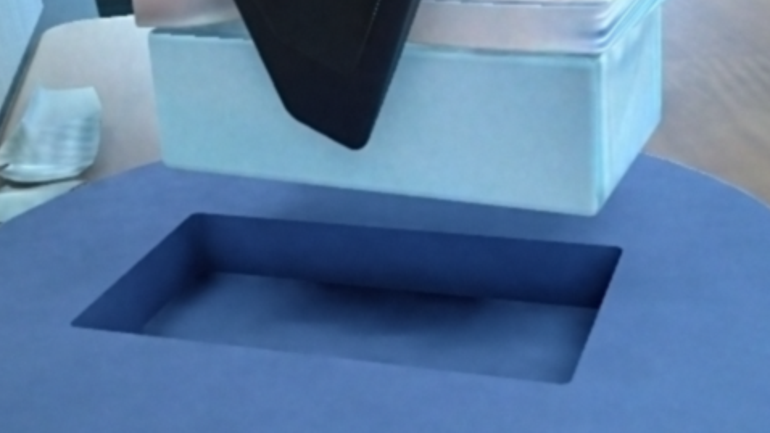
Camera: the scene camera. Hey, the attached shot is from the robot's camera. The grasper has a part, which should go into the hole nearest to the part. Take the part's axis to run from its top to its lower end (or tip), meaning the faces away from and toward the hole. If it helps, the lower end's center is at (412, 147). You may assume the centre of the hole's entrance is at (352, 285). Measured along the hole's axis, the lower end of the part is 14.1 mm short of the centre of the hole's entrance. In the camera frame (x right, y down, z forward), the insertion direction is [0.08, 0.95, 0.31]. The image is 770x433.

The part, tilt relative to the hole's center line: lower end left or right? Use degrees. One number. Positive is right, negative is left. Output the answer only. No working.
0

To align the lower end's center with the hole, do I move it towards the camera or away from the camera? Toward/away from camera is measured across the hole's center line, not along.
Towards

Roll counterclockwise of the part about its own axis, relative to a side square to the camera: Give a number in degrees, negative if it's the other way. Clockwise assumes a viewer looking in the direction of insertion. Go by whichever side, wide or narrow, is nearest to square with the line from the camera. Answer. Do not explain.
-24

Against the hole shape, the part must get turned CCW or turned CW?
CCW

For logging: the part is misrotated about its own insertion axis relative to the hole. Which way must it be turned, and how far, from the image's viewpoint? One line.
counterclockwise 5 degrees
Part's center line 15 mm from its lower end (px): (407, 53)
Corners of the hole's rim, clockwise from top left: (66, 326), (193, 212), (624, 247), (569, 385)
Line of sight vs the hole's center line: 64 degrees
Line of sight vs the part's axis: 69 degrees
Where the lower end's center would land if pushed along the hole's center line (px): (418, 232)
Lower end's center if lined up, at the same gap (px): (345, 195)
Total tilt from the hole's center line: 0 degrees
